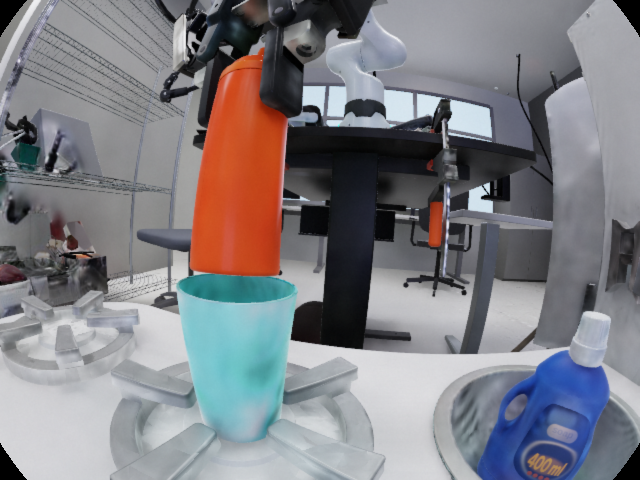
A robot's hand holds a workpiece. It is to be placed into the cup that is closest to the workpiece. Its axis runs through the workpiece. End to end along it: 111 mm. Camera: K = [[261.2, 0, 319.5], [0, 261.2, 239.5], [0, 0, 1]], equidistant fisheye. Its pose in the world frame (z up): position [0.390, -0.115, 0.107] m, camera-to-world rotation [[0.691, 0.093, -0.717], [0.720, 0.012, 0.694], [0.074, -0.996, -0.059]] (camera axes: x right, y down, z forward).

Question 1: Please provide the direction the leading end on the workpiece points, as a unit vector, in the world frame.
[0.13, -0.09, -0.99]

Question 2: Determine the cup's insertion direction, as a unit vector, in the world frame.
[0.00, 0.00, -1.00]

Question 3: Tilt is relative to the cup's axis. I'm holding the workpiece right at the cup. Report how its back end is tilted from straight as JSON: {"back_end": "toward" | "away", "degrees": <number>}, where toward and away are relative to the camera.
{"back_end": "away", "degrees": 9}

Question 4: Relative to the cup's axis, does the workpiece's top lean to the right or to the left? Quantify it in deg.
right, 1°

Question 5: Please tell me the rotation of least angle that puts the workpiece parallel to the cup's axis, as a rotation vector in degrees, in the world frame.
[5, 7, 0]

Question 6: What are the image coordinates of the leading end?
[234, 273]

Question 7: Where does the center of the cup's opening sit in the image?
[236, 285]

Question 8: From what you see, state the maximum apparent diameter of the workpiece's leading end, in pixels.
90 px

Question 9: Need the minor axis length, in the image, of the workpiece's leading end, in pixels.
5 px

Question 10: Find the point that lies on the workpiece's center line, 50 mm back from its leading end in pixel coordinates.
[246, 153]

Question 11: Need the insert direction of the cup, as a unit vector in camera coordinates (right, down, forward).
[-0.07, 1.00, 0.06]

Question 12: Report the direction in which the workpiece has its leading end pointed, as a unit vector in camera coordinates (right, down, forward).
[-0.05, 0.99, -0.10]

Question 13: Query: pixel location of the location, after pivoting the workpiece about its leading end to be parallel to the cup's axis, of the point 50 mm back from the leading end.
[243, 146]

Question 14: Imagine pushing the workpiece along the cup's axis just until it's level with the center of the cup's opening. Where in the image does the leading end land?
[234, 284]

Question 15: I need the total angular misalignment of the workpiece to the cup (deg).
9°
